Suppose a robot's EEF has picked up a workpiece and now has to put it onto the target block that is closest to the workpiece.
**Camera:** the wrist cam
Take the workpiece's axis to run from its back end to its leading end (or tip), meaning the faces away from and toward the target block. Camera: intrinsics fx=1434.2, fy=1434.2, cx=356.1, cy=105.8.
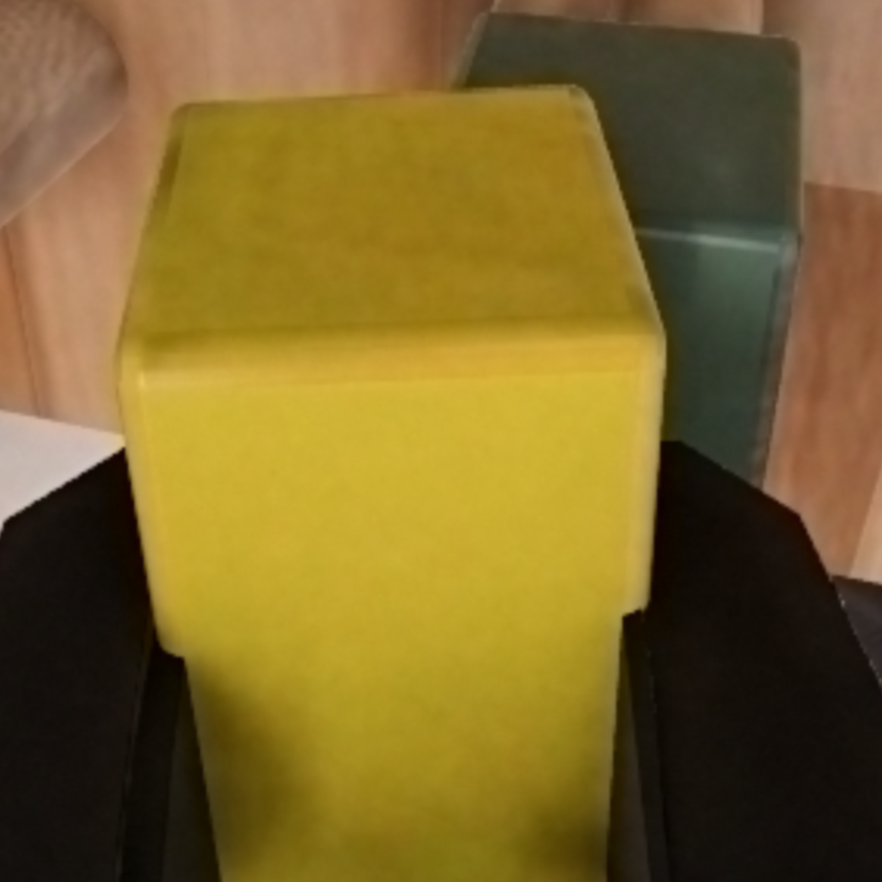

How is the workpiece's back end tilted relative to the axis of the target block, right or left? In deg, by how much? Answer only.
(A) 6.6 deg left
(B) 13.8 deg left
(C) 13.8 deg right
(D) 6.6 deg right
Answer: C

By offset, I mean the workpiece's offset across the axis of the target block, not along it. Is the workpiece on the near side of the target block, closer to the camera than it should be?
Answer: No

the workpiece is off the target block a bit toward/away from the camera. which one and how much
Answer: away, 5.8 mm

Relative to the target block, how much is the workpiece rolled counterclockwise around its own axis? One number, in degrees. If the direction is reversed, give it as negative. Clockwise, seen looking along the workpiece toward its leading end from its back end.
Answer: 1.4

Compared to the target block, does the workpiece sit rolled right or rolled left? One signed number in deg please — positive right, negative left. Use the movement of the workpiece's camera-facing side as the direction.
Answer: -1.4

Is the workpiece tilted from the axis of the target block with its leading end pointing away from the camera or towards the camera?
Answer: Away

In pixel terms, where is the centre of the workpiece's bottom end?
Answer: (394, 426)

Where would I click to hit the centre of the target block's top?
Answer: (590, 359)

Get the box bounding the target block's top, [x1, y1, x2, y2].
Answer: [404, 190, 809, 514]

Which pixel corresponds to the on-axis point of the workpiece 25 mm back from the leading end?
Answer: (405, 695)

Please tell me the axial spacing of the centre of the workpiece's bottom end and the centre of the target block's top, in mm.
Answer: 6.8 mm

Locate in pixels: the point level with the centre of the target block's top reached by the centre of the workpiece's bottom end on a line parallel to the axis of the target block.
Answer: (413, 366)

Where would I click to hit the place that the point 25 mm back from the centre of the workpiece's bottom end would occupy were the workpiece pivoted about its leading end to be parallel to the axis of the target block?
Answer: (305, 708)
